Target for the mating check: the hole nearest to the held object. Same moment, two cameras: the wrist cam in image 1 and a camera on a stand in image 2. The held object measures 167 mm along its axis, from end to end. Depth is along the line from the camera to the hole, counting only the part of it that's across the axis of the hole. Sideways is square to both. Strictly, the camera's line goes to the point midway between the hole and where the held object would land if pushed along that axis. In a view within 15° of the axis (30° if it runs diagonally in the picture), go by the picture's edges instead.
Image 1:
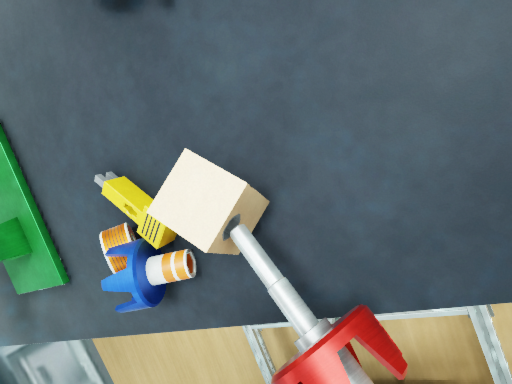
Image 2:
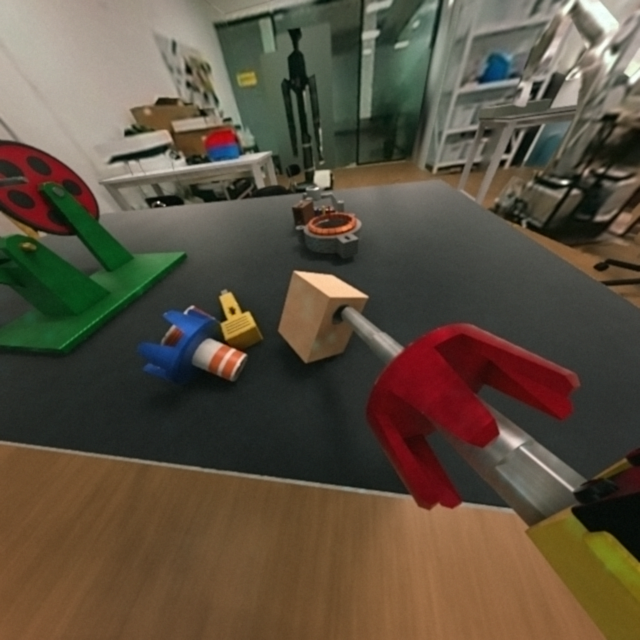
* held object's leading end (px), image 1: (236, 229)
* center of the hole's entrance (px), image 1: (231, 227)
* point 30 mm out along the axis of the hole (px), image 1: (274, 254)
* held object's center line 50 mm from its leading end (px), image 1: (291, 303)
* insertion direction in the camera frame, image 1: [-0.82, -0.47, 0.33]
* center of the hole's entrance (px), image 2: (340, 314)
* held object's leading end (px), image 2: (347, 313)
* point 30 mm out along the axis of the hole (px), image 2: (371, 337)
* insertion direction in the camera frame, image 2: [-0.61, -0.52, 0.60]
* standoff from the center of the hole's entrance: 0.0044 m
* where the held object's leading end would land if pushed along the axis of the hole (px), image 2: (343, 310)
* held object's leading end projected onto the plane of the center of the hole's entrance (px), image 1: (230, 225)

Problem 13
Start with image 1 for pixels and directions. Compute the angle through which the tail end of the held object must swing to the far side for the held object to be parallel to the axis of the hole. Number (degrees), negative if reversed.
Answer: 3

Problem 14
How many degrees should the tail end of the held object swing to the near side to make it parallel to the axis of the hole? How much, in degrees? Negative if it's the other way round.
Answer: -3

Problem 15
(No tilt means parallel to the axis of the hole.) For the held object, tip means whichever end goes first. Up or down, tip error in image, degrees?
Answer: Up 20°

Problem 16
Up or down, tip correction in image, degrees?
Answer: Down 20°

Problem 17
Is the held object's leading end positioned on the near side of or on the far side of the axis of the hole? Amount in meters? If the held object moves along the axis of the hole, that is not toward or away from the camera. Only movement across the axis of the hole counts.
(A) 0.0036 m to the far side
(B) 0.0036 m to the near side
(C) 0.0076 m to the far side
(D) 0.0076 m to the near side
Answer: B

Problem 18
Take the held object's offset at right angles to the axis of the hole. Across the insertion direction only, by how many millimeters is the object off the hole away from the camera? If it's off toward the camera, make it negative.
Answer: -3.6 mm
